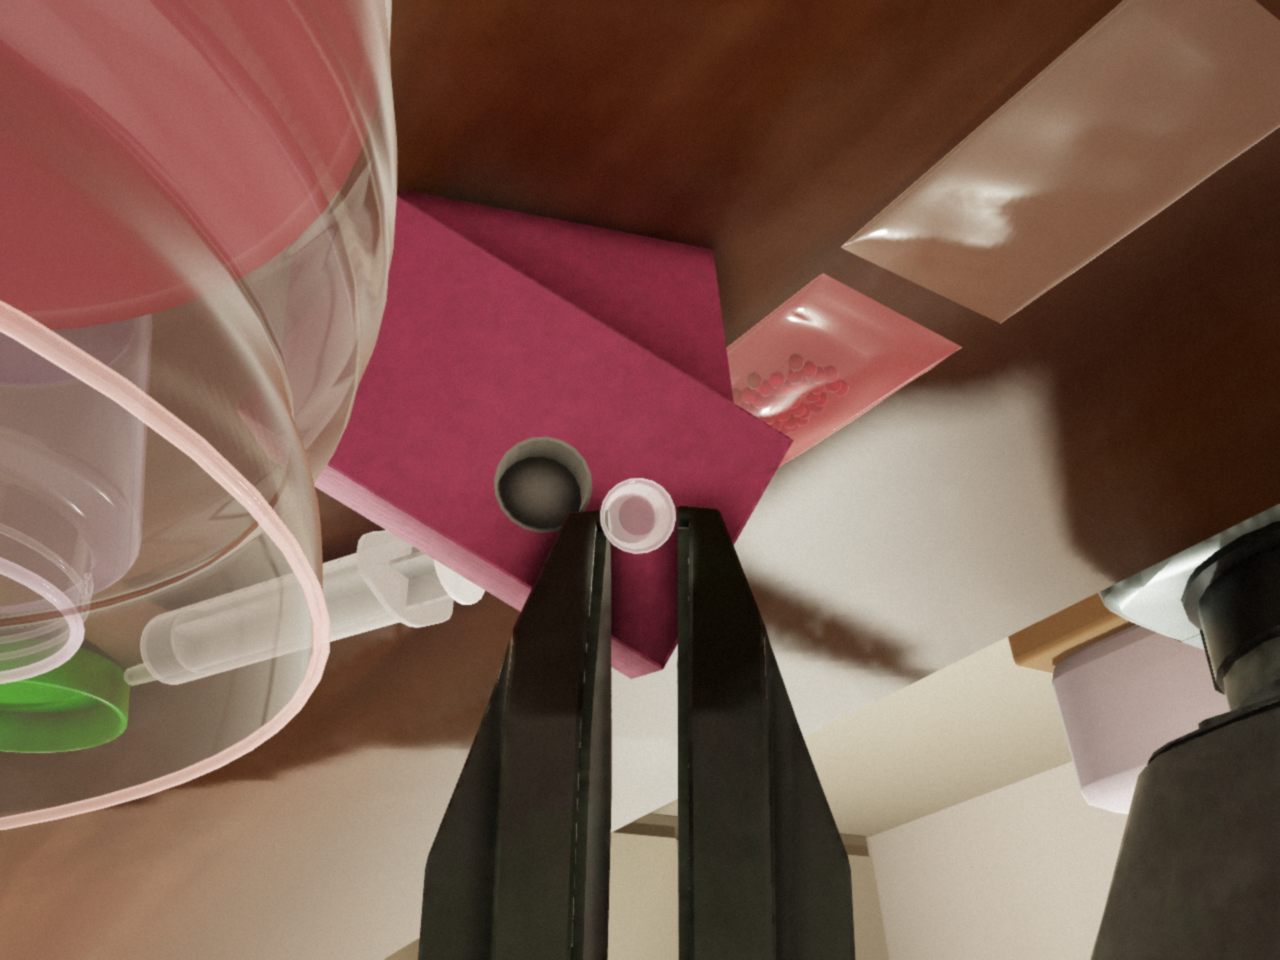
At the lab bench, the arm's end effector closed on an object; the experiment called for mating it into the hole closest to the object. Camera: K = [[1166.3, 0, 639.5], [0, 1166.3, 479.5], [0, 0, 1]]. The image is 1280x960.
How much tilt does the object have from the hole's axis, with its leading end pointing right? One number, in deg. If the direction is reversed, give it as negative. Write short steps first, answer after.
Leading end at [630, 518]
10 mm back along its center line: [635, 516]
If it were straight, that would be at [643, 502]
The difference has a component of 7.2 px left
At about 8.71 px/mm, that's 7.2 / 8.71 = 0.8 mm
Its tail end leans asin(0.8 / 10) = 5° that way, so its leading end points right
Answer: 5

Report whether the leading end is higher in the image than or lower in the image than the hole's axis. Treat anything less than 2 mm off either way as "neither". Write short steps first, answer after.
Leading end at [630, 518], hole at [543, 484]
Gap along the axis ≈ 1.6 mm
Pushed straight in, it lands at [628, 520]
Its miss has a component of 34.0 px down in the image
Scale that way ≈ 7.99 px/mm
Offset = 34.0 / 7.99 = 4.3 mm
Answer: lower

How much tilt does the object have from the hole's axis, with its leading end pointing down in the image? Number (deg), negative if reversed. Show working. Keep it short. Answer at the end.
Leading end at [630, 518]
10 mm back along its center line: [635, 516]
If it were straight, that would be at [643, 502]
The difference has a component of 13.5 px down in the image
At about 8.66 px/mm, that's 13.5 / 8.66 = 1.6 mm
Its tail end leans asin(1.6 / 10) = 9° that way, so its leading end points up in the image
Answer: -9
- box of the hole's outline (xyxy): [498, 440, 588, 528]
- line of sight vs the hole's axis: 13 degrees
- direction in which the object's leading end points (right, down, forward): [-0.07, 0.06, 1.00]
